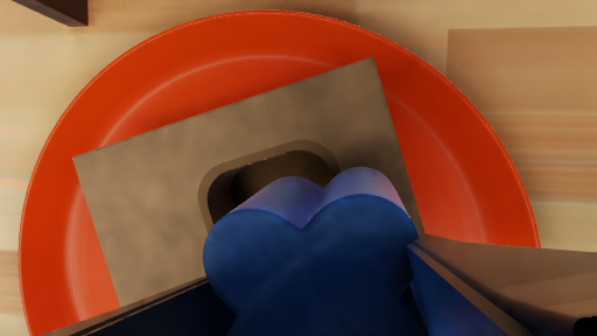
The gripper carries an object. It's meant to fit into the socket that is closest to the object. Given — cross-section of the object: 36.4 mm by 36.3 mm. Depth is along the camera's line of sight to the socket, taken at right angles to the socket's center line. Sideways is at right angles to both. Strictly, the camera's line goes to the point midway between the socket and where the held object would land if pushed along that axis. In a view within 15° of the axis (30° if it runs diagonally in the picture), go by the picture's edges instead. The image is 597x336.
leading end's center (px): (330, 238)
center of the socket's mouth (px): (278, 223)
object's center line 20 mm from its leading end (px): (324, 266)
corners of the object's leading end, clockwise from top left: (253, 180), (392, 161), (409, 299), (274, 309)
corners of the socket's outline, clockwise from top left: (199, 179), (322, 141), (360, 270), (237, 300)
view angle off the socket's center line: 17°
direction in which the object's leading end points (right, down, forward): [0.15, -0.11, 0.98]
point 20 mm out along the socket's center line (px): (261, 243)
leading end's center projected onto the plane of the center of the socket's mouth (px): (332, 233)
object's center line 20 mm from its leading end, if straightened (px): (324, 263)
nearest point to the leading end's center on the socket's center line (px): (274, 228)
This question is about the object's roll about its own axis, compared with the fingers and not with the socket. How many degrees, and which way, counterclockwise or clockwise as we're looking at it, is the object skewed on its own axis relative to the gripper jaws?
6 degrees clockwise
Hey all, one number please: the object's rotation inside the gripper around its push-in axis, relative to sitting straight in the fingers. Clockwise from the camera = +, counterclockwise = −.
6°
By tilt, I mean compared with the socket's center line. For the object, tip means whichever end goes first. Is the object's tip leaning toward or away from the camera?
It's leaning toward the camera.
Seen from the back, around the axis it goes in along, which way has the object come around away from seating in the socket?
Clockwise
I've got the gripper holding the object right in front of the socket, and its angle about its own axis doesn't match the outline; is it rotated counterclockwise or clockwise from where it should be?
It's rotated 9° clockwise from where it should be.
